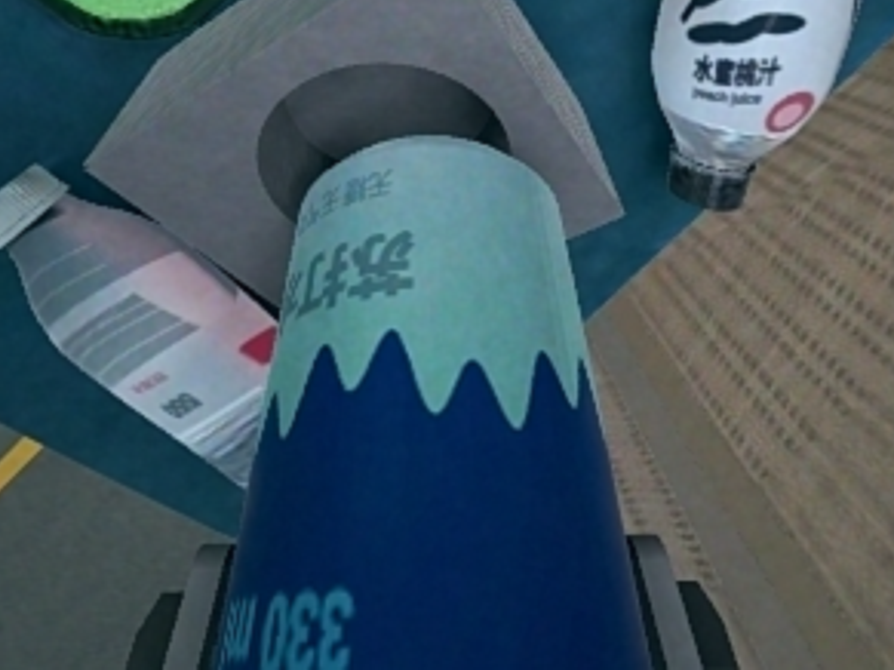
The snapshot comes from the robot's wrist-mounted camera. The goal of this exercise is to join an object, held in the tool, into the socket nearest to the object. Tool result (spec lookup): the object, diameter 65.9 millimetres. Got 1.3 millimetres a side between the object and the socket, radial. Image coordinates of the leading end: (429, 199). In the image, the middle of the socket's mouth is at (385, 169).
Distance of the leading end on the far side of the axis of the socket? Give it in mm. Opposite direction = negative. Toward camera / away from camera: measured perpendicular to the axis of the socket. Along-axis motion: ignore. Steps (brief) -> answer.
Leading end at (429, 199), socket at (385, 169)
Gap along the axis ≈ 6.1 mm
Pushed straight in, it lands at (429, 183)
Its miss has a component of 13.3 px away from the camera
Scale that way ≈ 2.66 px/mm
Offset = 13.3 / 2.66 = 5.0 mm
Answer: 5.0
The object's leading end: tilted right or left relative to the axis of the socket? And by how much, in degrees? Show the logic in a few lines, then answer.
Leading end at (429, 199)
50 mm back along its center line: (430, 406)
If it were straight, that would be at (434, 389)
The difference has a component of 2.6 px left
At about 5.02 px/mm, that's 2.6 / 5.02 = 0.5 mm
Its back end leans asin(0.5 / 50) = 1° that way, so its leading end points right
Answer: right, 1°
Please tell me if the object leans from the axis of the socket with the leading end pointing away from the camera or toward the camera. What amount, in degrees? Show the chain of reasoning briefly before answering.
Leading end at (429, 199)
50 mm back along its center line: (430, 406)
If it were straight, that would be at (434, 389)
The difference has a component of 20.0 px away from the camera
At about 2.56 px/mm, that's 20.0 / 2.56 = 7.8 mm
Its back end leans asin(7.8 / 50) = 9° that way, so its leading end points toward the camera
Answer: toward, 9°
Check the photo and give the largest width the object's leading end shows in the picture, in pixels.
207 px
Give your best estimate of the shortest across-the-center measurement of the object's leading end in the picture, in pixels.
121 px
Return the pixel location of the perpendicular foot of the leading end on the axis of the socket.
(384, 185)
